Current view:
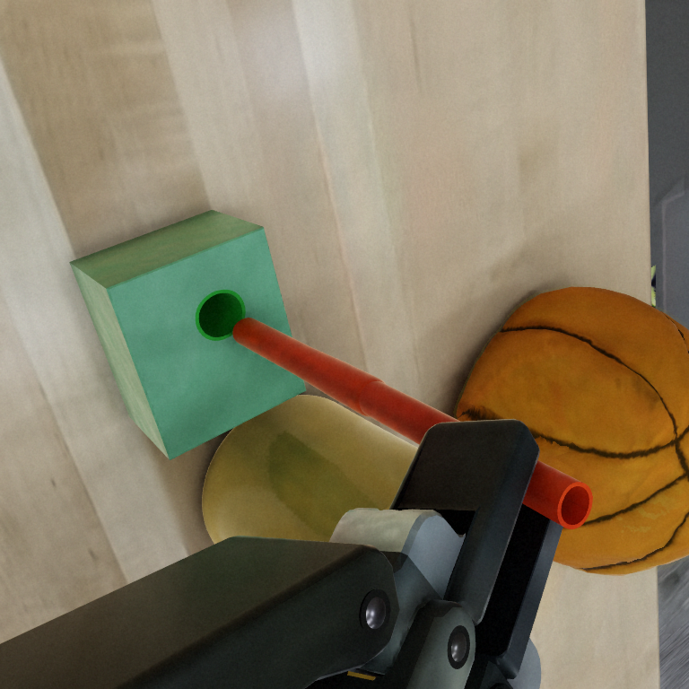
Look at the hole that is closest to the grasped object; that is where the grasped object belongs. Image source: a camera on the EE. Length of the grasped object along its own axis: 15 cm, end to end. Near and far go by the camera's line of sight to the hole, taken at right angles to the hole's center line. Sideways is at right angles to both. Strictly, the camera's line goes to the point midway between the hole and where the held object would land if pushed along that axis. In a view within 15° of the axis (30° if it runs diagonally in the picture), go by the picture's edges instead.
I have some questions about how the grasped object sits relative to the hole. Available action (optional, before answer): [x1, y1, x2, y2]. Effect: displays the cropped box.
[190, 250, 330, 390]
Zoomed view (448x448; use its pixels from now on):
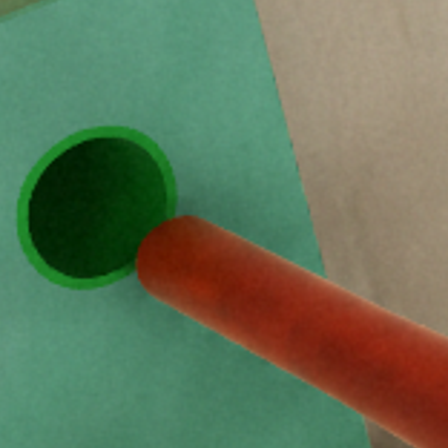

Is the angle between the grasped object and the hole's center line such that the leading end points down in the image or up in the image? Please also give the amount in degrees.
down, 1 deg

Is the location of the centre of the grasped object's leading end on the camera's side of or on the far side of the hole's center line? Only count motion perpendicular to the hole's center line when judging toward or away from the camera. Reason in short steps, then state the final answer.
Leading end at (180, 258), hole at (98, 207)
Gap along the axis ≈ 3.4 mm
Pushed straight in, it lands at (166, 250)
Its miss has a component of 80.2 px away from the camera
Scale that way ≈ 8.36 px/mm
Offset = 80.2 / 8.36 = 9.6 mm
=> far side

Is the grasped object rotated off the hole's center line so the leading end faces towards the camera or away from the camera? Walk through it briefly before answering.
Leading end at (180, 258)
50 mm back along its center line: (393, 371)
If it were straight, that would be at (431, 406)
The difference has a component of 48.6 px towards the camera
At about 9.02 px/mm, that's 48.6 / 9.02 = 5.4 mm
Its rear end leans asin(5.4 / 50) = 6° that way, so its leading end points away from the camera
=> away
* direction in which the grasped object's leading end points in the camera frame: [-0.48, -0.21, 0.85]
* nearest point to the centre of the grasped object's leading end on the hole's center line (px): (112, 216)
